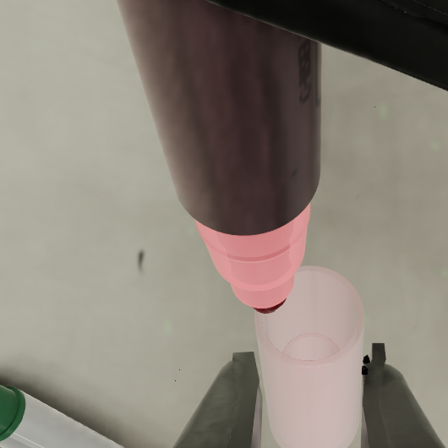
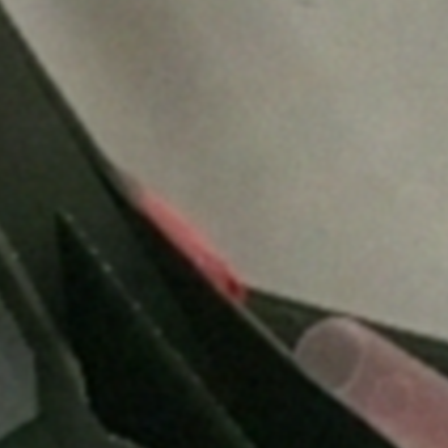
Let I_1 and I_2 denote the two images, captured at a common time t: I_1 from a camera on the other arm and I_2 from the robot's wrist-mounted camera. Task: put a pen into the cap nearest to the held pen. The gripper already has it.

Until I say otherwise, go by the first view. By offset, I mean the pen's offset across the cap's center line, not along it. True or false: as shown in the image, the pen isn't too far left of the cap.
False
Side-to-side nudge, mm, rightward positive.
4 mm
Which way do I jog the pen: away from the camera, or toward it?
away
